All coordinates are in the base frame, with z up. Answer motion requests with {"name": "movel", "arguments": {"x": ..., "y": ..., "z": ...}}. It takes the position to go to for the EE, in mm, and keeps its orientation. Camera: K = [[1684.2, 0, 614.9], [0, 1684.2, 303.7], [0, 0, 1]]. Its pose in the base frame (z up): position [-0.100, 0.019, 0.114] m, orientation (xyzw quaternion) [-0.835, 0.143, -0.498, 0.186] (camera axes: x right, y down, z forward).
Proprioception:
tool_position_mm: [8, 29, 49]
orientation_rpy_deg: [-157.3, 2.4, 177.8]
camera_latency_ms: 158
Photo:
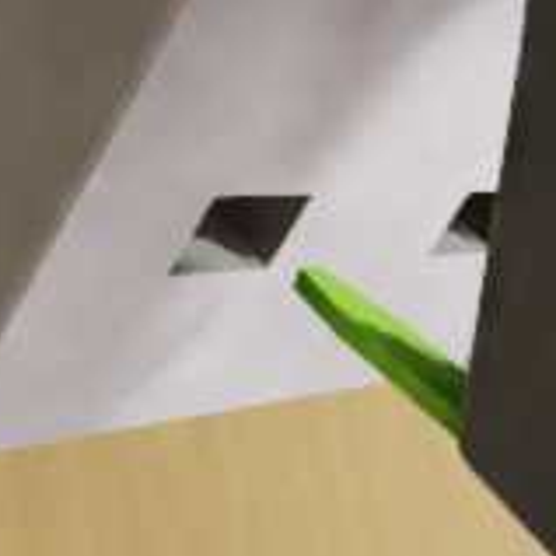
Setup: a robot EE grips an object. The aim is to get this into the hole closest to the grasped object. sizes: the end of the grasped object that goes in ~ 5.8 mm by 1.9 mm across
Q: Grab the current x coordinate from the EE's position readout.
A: 8
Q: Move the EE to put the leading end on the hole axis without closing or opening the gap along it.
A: {"name": "movel", "arguments": {"x": 3, "y": 30, "z": 50}}
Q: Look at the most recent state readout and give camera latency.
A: 158 ms
